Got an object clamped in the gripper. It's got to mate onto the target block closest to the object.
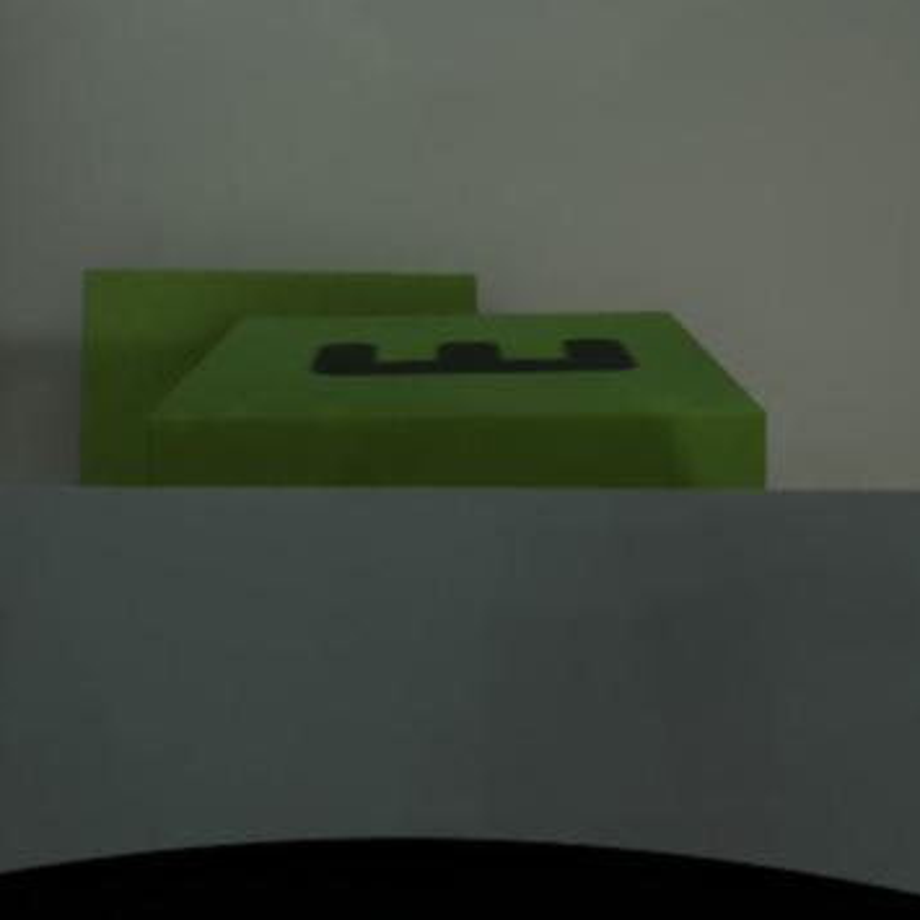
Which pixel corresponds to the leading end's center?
[457, 522]

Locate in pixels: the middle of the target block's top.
[275, 468]

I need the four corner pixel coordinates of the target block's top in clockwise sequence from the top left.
[83, 264], [480, 272], [472, 678], [70, 664]

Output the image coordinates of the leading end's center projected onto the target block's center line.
[266, 477]

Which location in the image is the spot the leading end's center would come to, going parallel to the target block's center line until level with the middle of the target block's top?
[456, 511]

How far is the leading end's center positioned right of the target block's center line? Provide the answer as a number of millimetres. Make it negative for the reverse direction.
22.4

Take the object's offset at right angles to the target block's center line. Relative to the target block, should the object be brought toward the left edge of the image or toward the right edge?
It should be brought toward the left edge.

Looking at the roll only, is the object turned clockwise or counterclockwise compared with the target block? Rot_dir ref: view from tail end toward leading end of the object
Counterclockwise

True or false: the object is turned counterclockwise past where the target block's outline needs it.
True

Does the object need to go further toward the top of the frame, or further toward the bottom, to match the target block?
Further toward the top

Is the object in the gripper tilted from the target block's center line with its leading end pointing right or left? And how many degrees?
Right, 1°

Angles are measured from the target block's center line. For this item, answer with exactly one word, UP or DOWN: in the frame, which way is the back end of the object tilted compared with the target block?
DOWN

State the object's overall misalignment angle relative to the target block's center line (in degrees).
9°
